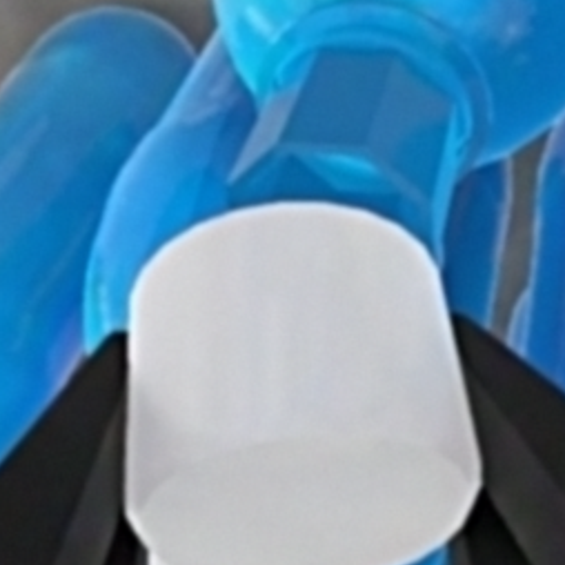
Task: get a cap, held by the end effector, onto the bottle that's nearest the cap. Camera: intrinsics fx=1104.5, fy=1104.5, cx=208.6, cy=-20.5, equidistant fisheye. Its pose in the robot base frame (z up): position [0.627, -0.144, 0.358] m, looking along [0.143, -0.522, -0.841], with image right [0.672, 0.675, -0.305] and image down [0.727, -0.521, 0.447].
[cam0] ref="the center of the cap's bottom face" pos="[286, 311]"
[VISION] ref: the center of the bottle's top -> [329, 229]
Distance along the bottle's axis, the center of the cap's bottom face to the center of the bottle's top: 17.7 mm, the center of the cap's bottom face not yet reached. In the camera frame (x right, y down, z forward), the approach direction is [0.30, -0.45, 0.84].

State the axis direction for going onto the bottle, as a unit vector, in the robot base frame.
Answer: [0.00, 0.00, -1.00]
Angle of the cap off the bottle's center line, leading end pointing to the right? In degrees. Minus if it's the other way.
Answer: -20
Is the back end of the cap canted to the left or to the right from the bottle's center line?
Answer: Right
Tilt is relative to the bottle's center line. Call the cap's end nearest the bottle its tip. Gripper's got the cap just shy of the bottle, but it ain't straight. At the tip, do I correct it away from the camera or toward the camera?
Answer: Away
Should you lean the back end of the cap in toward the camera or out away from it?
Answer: toward
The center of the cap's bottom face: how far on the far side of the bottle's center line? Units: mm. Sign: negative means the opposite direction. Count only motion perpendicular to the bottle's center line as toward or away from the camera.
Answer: -3.5
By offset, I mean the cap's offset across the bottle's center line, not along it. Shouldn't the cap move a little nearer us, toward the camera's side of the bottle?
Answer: No
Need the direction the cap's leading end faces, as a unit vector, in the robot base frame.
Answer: [-0.30, -0.17, -0.94]
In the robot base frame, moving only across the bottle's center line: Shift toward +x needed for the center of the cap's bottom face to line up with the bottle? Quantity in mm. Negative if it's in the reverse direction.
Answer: +3.1
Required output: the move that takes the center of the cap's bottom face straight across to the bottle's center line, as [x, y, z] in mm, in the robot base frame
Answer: [3.1, -2.2, 0.0]
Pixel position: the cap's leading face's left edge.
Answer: [131, 296]
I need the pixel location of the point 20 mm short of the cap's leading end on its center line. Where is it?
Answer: [302, 483]
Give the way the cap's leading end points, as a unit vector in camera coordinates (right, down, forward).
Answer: [-0.03, -0.55, 0.83]
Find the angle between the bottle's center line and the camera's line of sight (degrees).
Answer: 42 degrees
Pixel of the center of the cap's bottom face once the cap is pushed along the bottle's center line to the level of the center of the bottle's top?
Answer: [326, 203]
